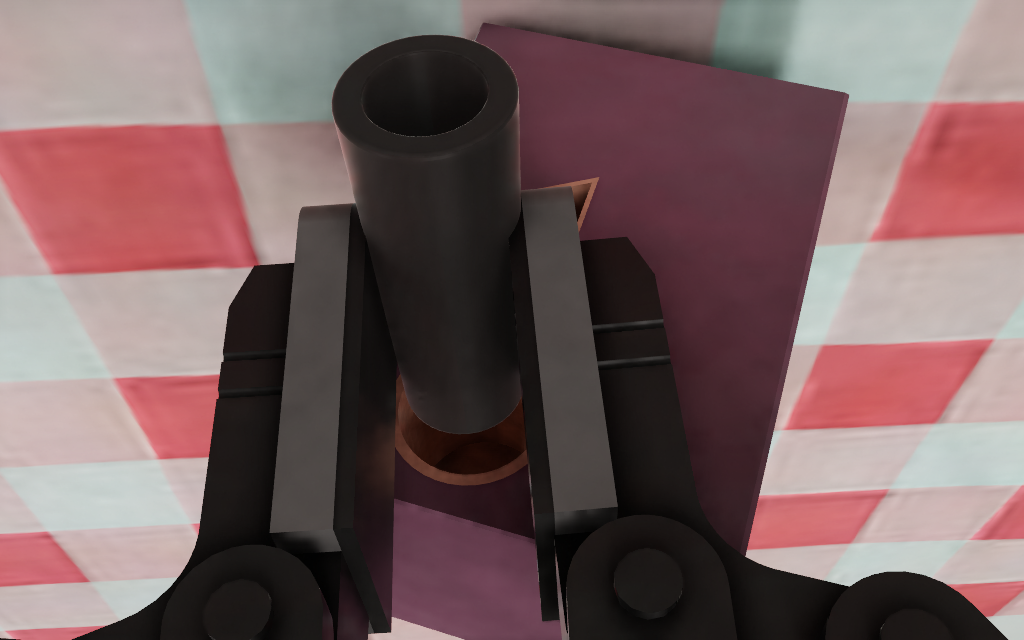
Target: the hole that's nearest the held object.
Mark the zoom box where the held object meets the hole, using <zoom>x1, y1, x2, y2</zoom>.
<zoom>90, 0, 690, 600</zoom>
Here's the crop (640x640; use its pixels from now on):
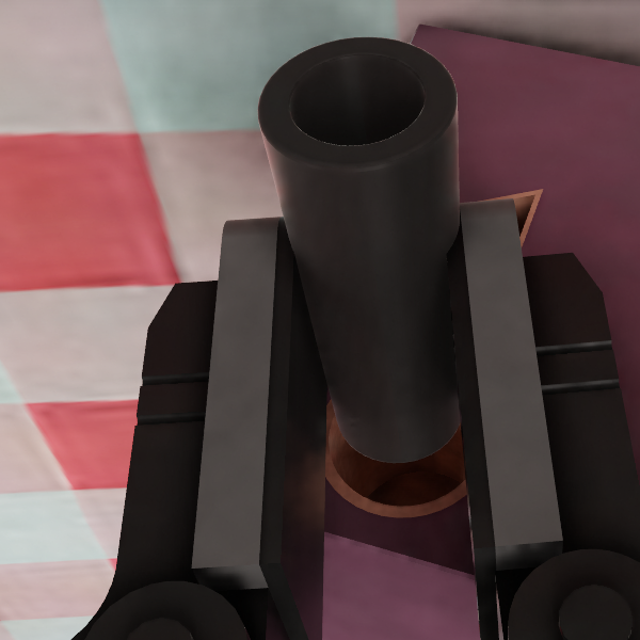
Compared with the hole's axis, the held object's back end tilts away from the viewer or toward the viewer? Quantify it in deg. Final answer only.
away, 5°
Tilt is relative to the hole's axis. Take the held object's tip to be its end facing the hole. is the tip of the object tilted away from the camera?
no
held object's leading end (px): (400, 413)
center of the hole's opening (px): (405, 435)
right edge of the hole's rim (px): (482, 423)
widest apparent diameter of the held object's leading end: 127 px
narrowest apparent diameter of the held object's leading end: 103 px
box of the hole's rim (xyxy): [328, 370, 482, 505]
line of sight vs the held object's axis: 35°
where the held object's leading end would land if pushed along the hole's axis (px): (404, 436)
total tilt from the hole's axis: 5°
